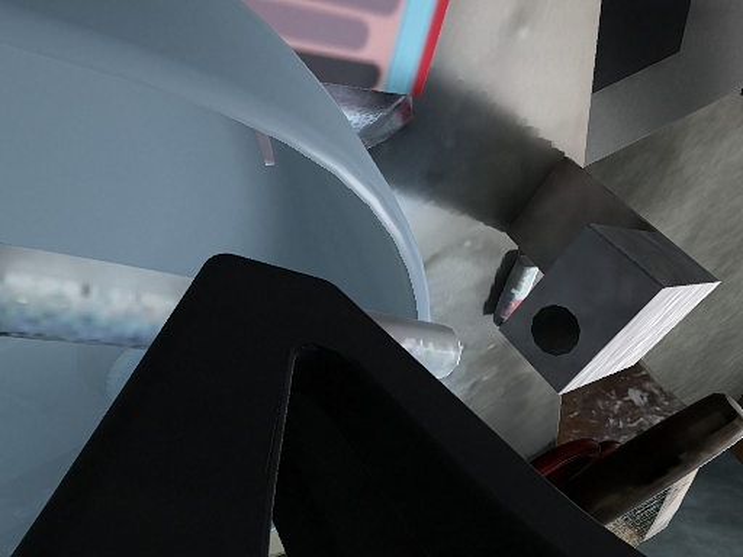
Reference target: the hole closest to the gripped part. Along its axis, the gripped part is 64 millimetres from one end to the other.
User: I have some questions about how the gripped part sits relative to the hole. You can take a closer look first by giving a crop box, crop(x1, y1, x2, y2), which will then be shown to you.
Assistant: crop(390, 170, 700, 480)
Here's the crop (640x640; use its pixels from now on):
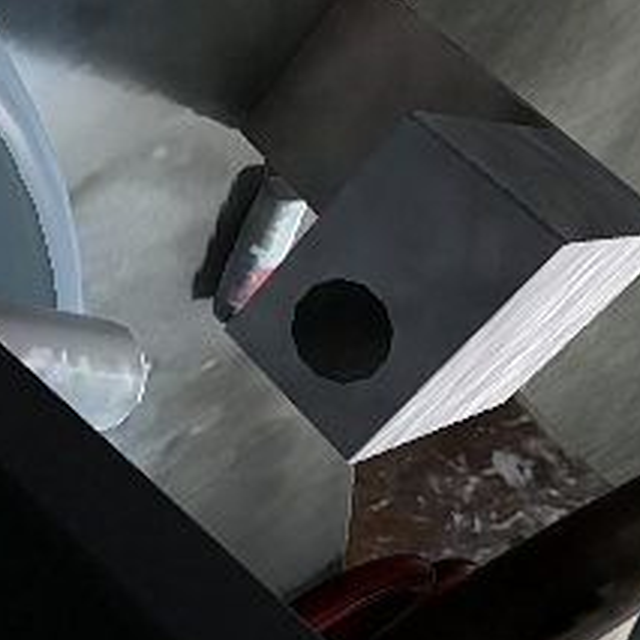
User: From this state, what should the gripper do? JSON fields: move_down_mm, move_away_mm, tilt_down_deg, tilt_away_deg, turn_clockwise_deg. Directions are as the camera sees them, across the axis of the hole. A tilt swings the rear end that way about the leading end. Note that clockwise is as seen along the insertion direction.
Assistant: {"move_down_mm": 0.0, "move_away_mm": -0.1, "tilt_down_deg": 13, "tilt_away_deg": -7, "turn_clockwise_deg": 0}
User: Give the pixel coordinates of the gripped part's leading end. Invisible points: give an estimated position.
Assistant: [115, 376]
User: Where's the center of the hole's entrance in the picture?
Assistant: [340, 331]
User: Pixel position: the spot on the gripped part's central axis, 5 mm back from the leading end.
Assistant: [61, 368]
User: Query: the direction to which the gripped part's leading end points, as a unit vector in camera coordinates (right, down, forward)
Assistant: [0.78, 0.18, 0.59]
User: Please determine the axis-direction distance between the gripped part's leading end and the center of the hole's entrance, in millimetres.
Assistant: 34.4
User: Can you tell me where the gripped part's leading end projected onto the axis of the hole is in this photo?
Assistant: [116, 376]
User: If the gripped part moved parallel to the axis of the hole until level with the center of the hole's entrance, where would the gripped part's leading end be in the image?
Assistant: [339, 331]
